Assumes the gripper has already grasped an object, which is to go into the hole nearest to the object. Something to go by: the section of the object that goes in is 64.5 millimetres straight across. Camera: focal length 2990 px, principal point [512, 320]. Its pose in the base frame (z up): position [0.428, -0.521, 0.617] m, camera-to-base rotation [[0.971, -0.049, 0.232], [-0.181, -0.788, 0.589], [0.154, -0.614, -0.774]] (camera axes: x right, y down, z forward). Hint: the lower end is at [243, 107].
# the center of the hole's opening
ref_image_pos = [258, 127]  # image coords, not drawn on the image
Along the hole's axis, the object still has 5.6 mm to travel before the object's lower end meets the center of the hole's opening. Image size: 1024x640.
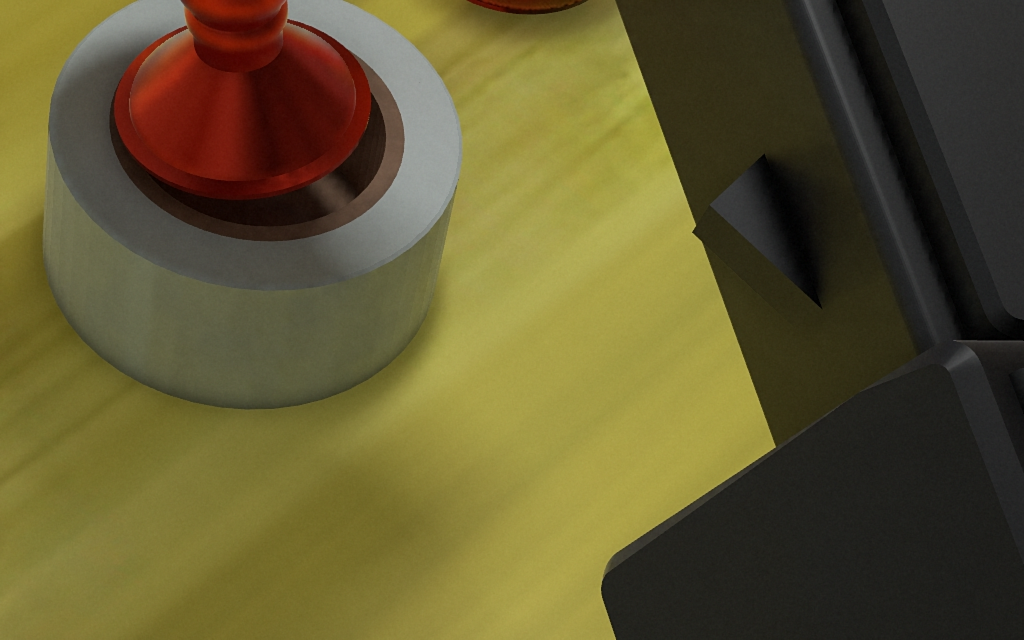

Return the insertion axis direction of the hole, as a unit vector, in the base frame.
[0.00, 0.00, -1.00]

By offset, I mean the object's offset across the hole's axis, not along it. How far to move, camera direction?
0.8 mm toward the camera.

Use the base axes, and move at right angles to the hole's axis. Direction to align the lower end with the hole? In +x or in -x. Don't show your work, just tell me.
+x

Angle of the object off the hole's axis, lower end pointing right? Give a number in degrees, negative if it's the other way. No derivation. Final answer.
8

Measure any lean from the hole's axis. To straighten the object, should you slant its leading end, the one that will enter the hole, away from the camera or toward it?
away

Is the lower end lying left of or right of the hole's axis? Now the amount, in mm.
4.3 mm left

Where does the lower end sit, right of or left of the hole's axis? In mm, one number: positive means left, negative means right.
4.3

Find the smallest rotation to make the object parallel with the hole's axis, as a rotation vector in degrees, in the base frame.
[4, 7, 0]

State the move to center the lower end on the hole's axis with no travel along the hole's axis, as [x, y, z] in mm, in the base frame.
[4.0, -1.8, 0.0]

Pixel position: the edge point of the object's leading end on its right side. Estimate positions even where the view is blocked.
[370, 112]

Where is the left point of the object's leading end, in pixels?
[116, 103]

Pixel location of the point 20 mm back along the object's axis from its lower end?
[239, 50]

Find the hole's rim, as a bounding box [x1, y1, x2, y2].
[129, 33, 385, 226]

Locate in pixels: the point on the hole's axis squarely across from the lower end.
[260, 112]
